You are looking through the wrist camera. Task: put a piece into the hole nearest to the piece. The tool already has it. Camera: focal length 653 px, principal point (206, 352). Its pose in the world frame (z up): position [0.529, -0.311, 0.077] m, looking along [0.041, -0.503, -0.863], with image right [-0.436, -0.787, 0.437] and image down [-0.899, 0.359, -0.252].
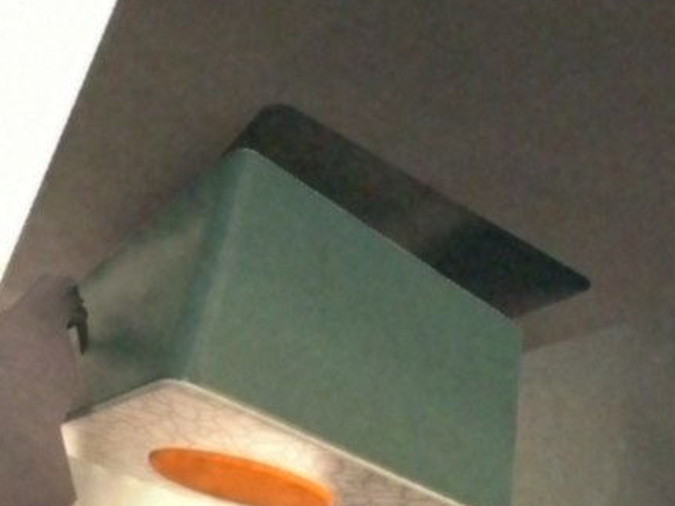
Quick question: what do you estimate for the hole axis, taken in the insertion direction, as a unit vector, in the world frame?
[0.72, -0.70, 0.00]
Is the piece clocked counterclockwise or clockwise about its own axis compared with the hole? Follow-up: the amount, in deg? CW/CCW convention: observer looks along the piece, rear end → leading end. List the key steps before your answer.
Across its leading end, its midline runs from (141, 218) to (396, 359)
Matched to the hole, that would run from (134, 226) to (408, 355)
So it's rolled about 6° clockwise
So: clockwise, 6 degrees
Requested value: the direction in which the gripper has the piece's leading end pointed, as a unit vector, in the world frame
[0.71, -0.70, 0.01]
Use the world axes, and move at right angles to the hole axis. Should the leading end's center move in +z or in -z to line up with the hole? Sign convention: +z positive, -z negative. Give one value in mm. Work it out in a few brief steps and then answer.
Move right ≈ 4.8 mm, along [-0.61, -0.63, 0.48]
Move away from the camera ≈ 0.4 mm, along [-0.34, -0.35, -0.88]
z: 4.8 × 0.48 + 0.4 × -0.88 = 2.0 mm
So: 2.0
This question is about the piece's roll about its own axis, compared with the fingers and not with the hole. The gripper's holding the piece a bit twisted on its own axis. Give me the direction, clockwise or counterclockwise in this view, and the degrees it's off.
Counterclockwise, 3°
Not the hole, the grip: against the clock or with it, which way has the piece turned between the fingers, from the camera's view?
against
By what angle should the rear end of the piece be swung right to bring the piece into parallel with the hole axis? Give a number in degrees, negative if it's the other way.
0
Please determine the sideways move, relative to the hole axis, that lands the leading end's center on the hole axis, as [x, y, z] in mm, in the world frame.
[-3.0, -3.1, 2.0]
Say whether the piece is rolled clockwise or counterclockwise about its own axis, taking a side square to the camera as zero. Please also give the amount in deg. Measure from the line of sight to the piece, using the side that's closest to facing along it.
clockwise, 32 degrees
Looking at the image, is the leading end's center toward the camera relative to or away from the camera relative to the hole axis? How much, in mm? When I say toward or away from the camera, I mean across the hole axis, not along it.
toward, 0.4 mm
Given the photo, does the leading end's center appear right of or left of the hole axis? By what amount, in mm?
left, 4.8 mm
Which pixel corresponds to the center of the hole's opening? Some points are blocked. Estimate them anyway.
(328, 277)
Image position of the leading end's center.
(281, 296)
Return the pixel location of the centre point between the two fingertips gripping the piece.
(235, 391)
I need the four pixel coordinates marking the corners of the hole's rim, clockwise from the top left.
(273, 95), (601, 286), (358, 375), (123, 271)
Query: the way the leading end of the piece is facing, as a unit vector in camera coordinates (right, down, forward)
[0.24, -0.89, 0.38]
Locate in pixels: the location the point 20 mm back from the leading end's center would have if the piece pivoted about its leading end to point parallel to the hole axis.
(243, 466)
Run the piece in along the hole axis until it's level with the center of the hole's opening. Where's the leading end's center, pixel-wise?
(288, 268)
